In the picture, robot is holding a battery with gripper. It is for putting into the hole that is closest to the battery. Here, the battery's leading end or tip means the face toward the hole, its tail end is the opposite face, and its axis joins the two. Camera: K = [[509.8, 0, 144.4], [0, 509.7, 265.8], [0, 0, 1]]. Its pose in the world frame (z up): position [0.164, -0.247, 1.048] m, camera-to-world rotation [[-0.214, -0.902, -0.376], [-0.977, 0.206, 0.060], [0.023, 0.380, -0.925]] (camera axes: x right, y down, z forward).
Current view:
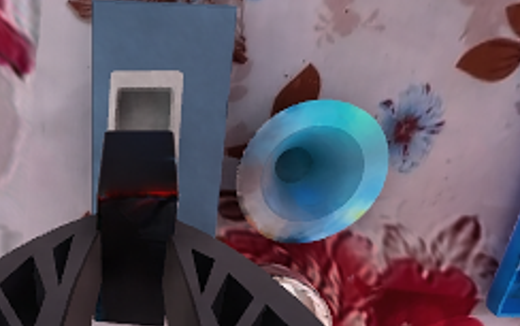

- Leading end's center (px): [133, 201]
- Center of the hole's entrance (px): [140, 157]
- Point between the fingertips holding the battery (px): [132, 251]
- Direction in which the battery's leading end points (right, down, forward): [0.00, -0.69, 0.72]
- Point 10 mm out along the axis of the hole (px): [140, 163]
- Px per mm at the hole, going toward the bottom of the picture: 3.0
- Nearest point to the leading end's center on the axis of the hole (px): [142, 185]
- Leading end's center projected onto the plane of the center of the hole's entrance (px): [133, 170]

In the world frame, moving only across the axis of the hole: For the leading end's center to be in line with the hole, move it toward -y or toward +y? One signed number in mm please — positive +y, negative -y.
-3.4

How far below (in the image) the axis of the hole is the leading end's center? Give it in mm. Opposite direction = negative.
4.2

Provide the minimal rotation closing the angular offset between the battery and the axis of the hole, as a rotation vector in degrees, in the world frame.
[6, 21, 0]

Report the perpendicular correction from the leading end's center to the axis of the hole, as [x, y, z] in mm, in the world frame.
[3.5, -3.4, 0.0]

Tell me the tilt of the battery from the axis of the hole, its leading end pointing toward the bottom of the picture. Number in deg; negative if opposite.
-22

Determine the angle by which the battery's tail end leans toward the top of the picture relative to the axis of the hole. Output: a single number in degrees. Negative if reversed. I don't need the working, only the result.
-22

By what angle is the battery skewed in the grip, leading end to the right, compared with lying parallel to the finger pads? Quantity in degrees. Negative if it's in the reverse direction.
0
